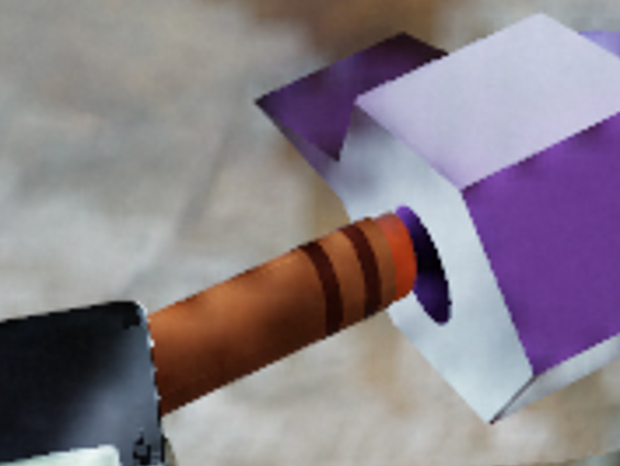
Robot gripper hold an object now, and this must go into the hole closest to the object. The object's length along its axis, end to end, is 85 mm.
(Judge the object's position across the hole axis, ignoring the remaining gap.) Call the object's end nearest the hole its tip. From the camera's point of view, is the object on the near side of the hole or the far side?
The near side.
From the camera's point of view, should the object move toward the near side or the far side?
Toward the far side.
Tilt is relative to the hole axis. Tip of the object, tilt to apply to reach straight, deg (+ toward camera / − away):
7°
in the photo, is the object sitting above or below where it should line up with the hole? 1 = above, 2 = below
1
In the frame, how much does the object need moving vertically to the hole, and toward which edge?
3 mm, toward the bottom edge
